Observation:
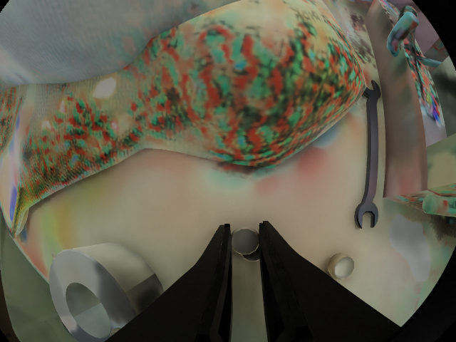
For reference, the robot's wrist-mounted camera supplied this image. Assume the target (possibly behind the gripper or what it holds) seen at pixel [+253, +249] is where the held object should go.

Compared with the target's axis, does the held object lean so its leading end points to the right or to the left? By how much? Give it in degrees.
Unclear from this view: somewhere between 18.0° left and 12.0° right. I'd look again from closer, or from another side.
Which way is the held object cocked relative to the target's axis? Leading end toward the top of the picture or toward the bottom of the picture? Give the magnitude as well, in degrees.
Hard to tell from this view: somewhere between 25.0° up and 6.0° down. I'd look again from closer, or from another side.
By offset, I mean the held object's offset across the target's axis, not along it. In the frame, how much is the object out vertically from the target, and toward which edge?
7.0 mm, toward the top edge
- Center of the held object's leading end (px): (244, 239)
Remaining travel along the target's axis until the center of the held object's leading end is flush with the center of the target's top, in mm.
Can't tell exactly from nearly end-on: roughly 2 to 14 mm. A look from the side would help.
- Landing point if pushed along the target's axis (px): (244, 237)
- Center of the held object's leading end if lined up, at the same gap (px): (253, 251)
